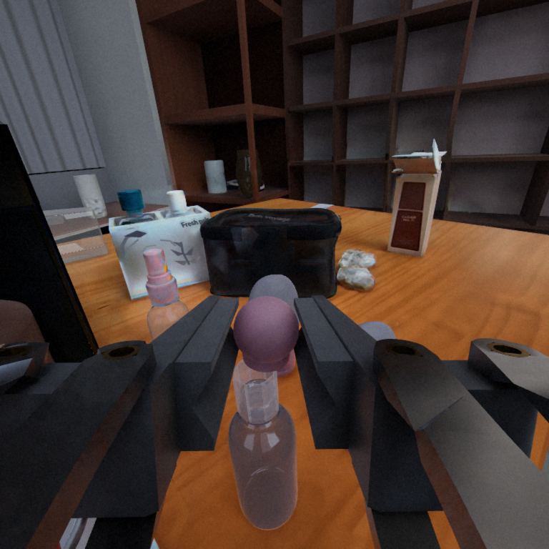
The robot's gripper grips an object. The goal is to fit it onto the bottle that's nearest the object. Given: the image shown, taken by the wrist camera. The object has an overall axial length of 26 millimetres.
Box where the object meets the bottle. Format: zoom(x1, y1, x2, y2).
zoom(200, 290, 330, 420)
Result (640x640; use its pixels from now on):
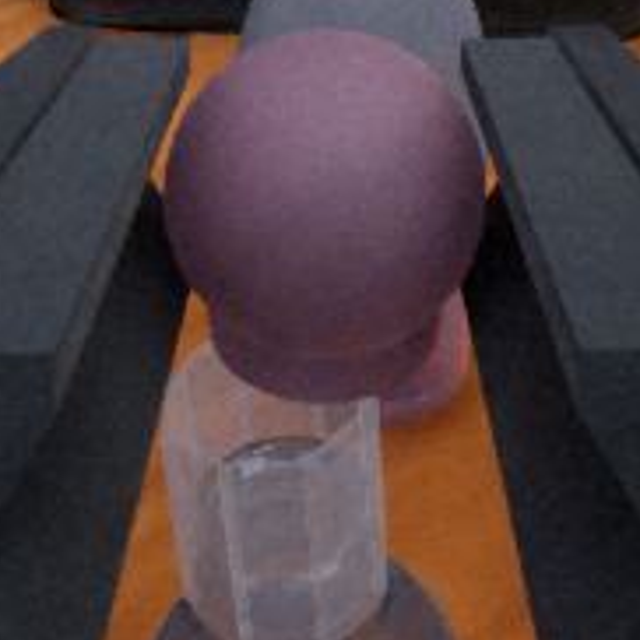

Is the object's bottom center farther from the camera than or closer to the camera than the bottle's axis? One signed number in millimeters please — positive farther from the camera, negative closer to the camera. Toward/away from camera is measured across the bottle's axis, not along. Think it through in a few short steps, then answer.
Bottom at (325, 320), bottle at (269, 389)
Gap along the axis ≈ 4.5 mm
Pushed straight on, it lands at (328, 361)
Its miss has a component of 20.5 px farther from the camera
Scale that way ≈ 8.69 px/mm
Offset = 20.5 / 8.69 = 2.4 mm
Answer: 2.4

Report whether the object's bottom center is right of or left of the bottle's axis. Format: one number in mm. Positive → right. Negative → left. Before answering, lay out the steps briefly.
Bottom at (325, 320), bottle at (269, 389)
Gap along the axis ≈ 4.5 mm
Pushed straight on, it lands at (328, 361)
Its miss has a component of 62.3 px right
Scale that way ≈ 12.03 px/mm
Offset = 62.3 / 12.03 = 5.2 mm
Answer: 5.2

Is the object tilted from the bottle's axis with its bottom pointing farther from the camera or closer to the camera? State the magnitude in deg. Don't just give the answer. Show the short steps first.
If it were straight, the object would be seen about 49° from end-on
It's seen about 49° from end-on
Its upper end leans 49 - 49 = 0°
Answer: 0°

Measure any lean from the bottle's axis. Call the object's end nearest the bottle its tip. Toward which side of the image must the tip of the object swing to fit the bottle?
Right

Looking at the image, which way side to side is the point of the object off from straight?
Left
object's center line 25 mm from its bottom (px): (325, 58)
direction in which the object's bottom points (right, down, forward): [-0.01, 0.91, 0.41]
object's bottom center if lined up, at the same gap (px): (264, 347)
